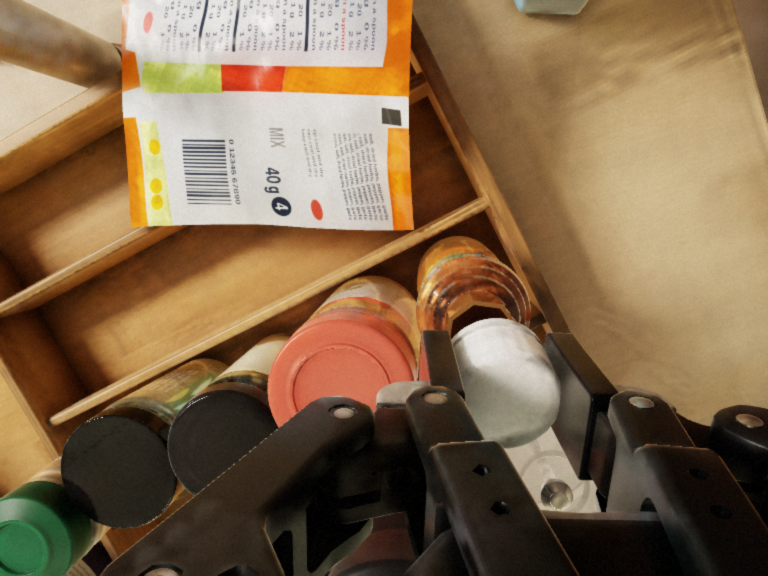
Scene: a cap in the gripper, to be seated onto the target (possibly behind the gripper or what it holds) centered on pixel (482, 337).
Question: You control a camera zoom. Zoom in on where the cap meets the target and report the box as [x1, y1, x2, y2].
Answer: [370, 290, 580, 500]
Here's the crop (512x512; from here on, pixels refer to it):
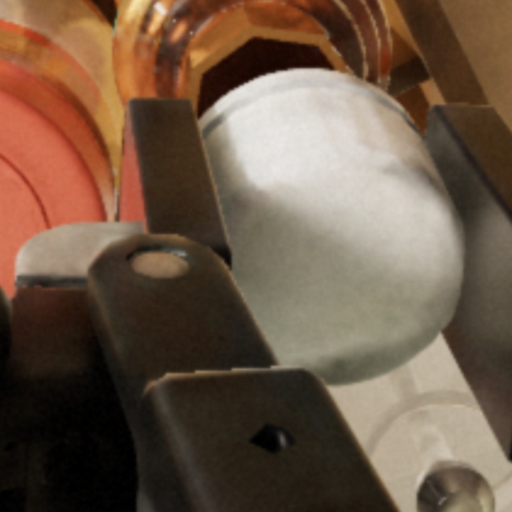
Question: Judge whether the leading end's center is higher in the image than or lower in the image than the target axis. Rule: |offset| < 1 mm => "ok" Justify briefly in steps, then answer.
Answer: Leading end at (300, 189), target at (273, 115)
Gap along the axis ≈ 22.7 mm
Pushed straight on, it lands at (282, 141)
Its miss has a component of 25.3 px down in the image
Scale that way ≈ 7.59 px/mm
Offset = 25.3 / 7.59 = 3.3 mm
So: Lower
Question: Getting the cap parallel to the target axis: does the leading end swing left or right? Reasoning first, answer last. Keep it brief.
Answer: Leading end at (300, 189)
20 mm back along its center line: (334, 273)
If it were straight, that would be at (320, 243)
The difference has a component of 14.7 px right
At about 10.02 px/mm, that's 14.7 / 10.02 = 1.5 mm
Its back end leans asin(1.5 / 20) = 4° that way, so its leading end points left
So: Right
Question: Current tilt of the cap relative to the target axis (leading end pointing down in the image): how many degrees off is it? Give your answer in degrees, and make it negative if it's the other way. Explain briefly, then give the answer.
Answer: Leading end at (300, 189)
20 mm back along its center line: (334, 273)
If it were straight, that would be at (320, 243)
The difference has a component of 31.4 px down in the image
At about 9.55 px/mm, that's 31.4 / 9.55 = 3.3 mm
Its back end leans asin(3.3 / 20) = 9° that way, so its leading end points up in the image
So: -9
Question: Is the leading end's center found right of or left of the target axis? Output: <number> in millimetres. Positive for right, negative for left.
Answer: 1.3
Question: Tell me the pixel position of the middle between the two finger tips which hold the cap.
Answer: (302, 181)
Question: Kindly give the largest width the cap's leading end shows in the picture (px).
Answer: 261 px
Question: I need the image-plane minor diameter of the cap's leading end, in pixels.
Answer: 233 px
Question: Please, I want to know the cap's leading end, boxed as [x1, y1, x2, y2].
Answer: [171, 67, 430, 304]
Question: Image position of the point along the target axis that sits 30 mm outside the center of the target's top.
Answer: (296, 177)
